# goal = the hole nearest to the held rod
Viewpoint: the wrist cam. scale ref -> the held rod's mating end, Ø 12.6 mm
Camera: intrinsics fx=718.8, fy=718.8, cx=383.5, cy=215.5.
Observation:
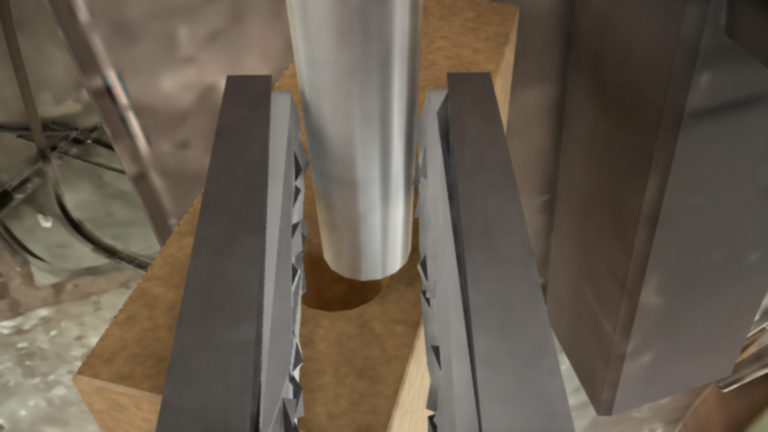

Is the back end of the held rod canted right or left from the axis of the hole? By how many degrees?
1° right
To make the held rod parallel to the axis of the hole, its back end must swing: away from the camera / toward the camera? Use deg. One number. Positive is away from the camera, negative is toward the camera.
0
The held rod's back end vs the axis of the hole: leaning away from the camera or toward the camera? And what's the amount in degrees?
0°
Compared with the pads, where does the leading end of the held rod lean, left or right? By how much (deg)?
2° right
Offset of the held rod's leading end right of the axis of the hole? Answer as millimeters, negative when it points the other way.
+4.2
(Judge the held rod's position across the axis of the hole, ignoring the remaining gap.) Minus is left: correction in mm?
-4.2 mm
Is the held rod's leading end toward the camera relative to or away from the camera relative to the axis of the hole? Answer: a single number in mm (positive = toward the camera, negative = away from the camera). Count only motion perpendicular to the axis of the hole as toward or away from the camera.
+5.7
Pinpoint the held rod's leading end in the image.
(367,255)
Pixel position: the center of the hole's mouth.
(337,269)
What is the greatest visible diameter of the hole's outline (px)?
108
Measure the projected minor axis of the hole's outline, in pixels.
79
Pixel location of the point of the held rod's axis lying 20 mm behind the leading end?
(361,129)
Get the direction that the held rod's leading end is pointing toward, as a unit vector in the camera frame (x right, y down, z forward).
[0.02, 0.73, 0.69]
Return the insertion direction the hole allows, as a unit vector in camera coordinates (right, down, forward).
[0.03, 0.72, 0.69]
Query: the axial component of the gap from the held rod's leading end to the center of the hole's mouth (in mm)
8.3
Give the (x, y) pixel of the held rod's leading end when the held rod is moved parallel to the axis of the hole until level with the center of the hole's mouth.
(369,297)
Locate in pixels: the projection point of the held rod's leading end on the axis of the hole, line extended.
(332,227)
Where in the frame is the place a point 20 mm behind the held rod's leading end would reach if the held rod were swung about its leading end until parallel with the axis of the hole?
(359,129)
